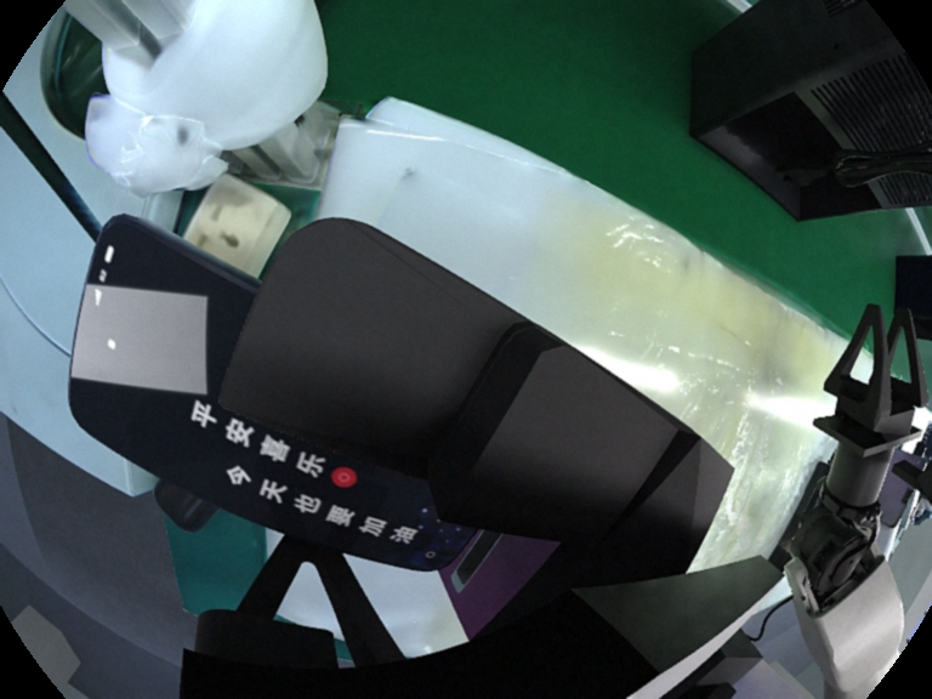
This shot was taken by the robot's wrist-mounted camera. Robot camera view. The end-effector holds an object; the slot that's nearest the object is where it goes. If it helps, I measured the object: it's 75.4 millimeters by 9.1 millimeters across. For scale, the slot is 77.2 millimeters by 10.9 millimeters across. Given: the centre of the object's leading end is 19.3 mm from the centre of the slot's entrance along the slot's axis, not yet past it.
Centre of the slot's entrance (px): (501, 519)
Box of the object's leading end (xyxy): [446, 433, 542, 568]
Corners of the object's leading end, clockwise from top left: (531, 433), (542, 445), (451, 568), (446, 553)
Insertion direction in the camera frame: [0.81, 0.42, 0.40]
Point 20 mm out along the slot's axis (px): (464, 510)
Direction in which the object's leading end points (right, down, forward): [0.82, 0.44, 0.38]
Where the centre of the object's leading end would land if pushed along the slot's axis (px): (527, 515)
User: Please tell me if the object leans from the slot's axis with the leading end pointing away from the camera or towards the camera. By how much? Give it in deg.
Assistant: Towards, 1 deg
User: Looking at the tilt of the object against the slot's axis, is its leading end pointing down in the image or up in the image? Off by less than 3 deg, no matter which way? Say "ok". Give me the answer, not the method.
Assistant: ok
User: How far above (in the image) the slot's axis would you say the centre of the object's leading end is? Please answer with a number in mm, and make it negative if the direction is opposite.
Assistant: 3.9
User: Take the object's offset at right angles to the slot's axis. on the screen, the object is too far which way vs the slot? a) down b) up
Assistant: b
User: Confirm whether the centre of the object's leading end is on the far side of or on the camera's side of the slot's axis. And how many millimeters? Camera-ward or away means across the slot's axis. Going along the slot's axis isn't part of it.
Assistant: Camera's side, 15.7 mm
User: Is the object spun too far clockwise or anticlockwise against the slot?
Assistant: clockwise
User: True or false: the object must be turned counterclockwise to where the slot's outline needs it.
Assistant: True
